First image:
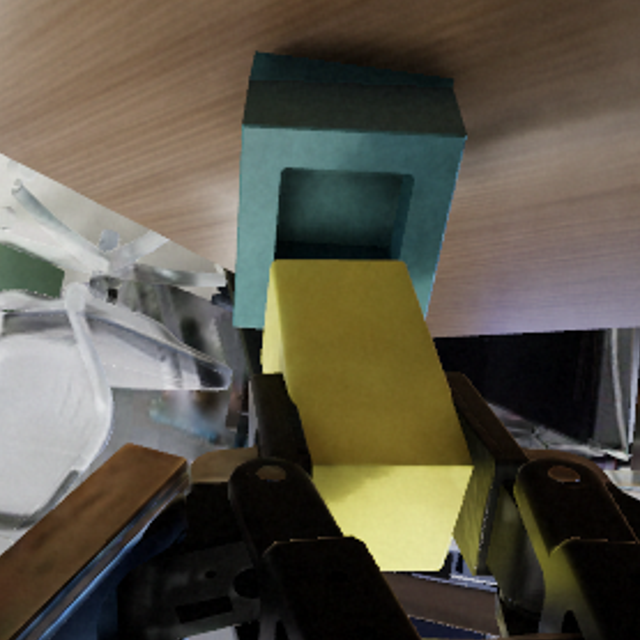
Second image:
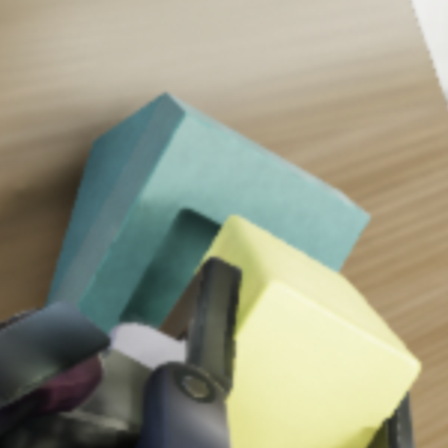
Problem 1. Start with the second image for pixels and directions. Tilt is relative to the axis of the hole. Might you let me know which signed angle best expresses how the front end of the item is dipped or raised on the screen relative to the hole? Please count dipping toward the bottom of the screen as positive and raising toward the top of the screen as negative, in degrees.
+4.7°
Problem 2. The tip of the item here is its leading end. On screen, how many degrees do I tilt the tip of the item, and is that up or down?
4.7°, up
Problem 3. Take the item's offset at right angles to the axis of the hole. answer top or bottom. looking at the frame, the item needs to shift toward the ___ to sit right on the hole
bottom
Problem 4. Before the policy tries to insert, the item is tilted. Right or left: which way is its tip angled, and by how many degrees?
Right, 5.8 degrees
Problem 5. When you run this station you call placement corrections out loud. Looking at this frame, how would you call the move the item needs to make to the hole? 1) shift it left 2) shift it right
1
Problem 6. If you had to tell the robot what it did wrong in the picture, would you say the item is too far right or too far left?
I'd say it's too far right.
